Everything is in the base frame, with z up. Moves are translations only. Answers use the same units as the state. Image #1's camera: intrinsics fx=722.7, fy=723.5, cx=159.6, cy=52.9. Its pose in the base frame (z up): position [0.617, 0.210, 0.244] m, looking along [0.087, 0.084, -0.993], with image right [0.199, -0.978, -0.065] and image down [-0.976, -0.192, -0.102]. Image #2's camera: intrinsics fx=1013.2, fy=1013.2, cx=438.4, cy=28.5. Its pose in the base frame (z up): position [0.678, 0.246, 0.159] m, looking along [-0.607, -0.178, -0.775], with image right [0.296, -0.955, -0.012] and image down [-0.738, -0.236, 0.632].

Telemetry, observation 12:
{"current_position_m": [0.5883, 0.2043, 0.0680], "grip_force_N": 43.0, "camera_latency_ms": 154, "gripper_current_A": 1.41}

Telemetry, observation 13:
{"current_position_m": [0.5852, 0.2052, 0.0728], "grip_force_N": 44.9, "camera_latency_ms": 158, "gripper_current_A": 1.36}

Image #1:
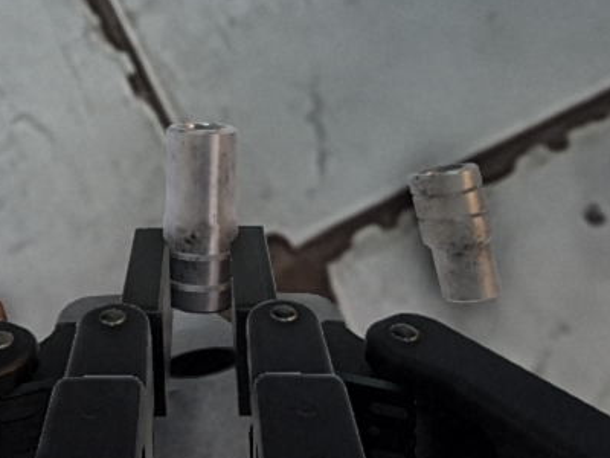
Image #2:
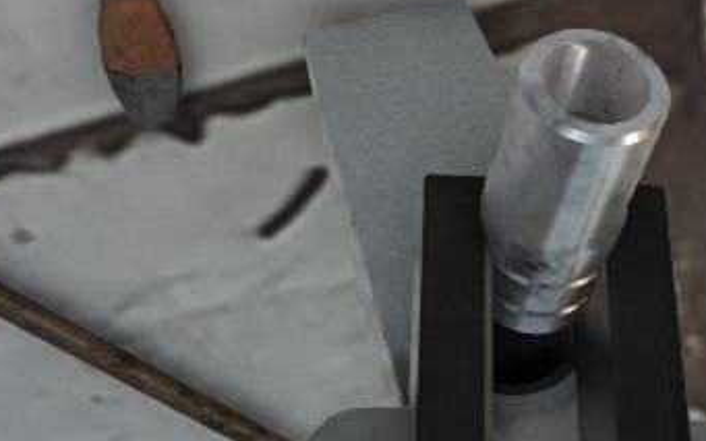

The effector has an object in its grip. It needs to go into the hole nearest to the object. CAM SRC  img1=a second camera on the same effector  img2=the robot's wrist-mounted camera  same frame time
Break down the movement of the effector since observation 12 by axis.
[-0.0031, 0.0009, 0.0048]
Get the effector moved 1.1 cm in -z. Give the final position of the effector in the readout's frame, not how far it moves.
[0.5852, 0.2052, 0.0618]
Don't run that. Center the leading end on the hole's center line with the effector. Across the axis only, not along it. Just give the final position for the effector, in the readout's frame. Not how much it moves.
[0.5845, 0.2071, 0.0713]
